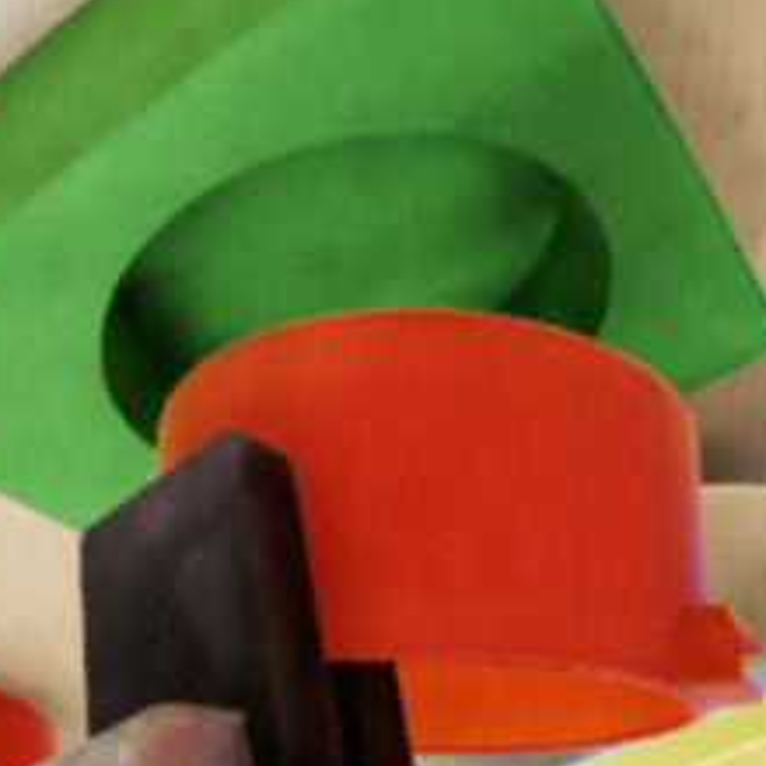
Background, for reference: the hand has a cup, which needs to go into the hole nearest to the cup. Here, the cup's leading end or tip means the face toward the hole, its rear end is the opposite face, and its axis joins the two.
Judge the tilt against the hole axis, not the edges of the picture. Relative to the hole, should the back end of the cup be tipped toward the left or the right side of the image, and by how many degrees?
Toward the right side, 16 degrees

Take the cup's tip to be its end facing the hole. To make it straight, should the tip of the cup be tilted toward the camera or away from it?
The tip should be tilted 10° away from the camera.

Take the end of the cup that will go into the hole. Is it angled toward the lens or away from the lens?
Toward the lens

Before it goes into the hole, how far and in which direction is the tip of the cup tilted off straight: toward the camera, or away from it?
10° toward the camera

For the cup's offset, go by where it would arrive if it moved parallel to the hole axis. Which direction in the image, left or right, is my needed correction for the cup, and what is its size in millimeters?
Left, 4.4 mm
